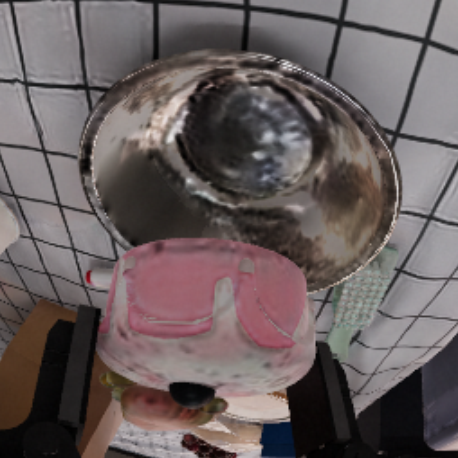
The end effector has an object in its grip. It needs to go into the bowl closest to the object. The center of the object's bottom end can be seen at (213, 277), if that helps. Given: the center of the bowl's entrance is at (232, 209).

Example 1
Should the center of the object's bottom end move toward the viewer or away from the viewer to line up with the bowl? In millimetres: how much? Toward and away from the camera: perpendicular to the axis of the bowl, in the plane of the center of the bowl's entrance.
0.1 mm away
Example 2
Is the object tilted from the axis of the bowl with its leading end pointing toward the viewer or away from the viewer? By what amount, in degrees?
13 degrees toward
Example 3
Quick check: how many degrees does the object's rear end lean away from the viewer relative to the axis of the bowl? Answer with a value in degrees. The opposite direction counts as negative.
13
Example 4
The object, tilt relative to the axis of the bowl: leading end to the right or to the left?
Left
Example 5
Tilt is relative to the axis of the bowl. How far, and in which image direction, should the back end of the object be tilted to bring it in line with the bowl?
9° to the left
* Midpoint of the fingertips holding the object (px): (203, 341)
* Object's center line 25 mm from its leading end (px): (207, 347)
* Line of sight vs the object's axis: 69 degrees
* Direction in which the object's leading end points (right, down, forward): [0.08, -0.82, 0.57]
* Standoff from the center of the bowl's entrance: 34.3 mm
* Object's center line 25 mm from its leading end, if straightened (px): (197, 340)
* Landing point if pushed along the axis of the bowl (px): (230, 208)
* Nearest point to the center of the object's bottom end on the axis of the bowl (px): (215, 277)
